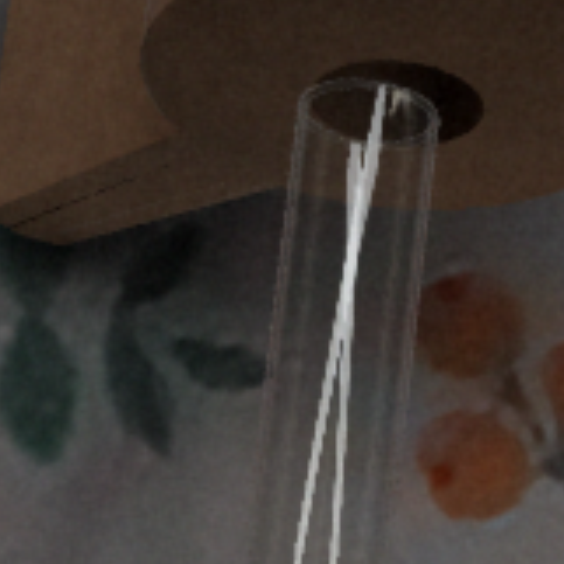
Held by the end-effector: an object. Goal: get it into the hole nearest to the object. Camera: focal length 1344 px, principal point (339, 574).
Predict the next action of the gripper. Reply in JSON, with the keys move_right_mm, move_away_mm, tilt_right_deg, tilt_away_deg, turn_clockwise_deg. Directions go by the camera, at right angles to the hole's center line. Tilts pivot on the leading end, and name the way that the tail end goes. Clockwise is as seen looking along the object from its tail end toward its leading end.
{"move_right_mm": 3.7, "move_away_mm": 0.0, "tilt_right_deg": 1, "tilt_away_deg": -1, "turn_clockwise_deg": 0}
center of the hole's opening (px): (396, 105)
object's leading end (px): (368, 111)
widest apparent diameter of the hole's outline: 175 px
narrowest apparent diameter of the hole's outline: 84 px
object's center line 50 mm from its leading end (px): (327, 467)
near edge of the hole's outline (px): (401, 61)
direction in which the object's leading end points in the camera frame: [0.11, -0.99, 0.11]
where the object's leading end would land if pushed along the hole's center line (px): (369, 103)
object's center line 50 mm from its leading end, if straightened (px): (334, 465)
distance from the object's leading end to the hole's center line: 0.004 m
